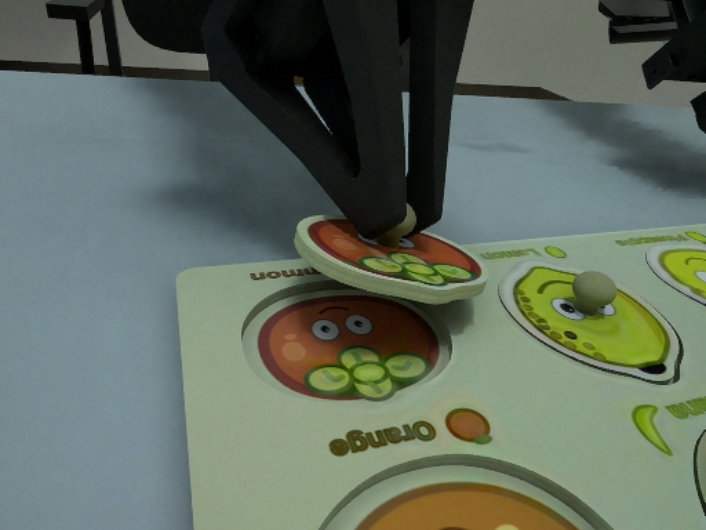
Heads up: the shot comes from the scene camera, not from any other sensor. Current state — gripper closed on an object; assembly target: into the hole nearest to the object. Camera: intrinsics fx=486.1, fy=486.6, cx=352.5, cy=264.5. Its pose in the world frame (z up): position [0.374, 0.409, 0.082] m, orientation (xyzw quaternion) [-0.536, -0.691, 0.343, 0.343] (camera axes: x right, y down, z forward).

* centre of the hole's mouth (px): [348, 331]
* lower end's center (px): [391, 260]
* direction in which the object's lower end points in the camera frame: [-0.24, 0.90, 0.36]
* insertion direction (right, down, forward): [-0.11, 0.84, 0.53]
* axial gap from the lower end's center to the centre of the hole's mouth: 13.9 mm
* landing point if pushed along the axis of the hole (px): [384, 301]
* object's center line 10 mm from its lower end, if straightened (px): [397, 227]
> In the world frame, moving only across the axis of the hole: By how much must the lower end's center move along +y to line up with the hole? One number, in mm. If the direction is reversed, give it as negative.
-7.3
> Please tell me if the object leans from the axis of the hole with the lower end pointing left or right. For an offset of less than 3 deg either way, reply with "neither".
left
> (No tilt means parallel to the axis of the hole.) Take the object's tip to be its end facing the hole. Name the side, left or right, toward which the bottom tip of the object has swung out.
left
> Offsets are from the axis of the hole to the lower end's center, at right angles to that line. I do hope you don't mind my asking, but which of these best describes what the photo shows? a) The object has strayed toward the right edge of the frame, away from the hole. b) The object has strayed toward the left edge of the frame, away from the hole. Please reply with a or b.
a
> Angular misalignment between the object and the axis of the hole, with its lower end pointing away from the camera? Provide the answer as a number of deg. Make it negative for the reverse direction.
-11
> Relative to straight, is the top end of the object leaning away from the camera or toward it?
It leans 11 degrees away from the camera.
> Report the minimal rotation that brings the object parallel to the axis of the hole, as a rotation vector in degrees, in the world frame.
[6, 11, 0]
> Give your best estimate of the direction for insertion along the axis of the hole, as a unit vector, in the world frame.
[0.00, 0.00, -1.00]
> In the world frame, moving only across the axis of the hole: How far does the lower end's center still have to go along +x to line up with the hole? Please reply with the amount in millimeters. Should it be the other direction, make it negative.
16.1
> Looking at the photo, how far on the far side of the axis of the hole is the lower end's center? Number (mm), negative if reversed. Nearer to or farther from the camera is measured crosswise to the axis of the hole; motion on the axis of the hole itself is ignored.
15.6
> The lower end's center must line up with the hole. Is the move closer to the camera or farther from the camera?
closer
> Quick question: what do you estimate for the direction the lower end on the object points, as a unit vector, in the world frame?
[0.20, -0.10, -0.97]
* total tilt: 13 deg
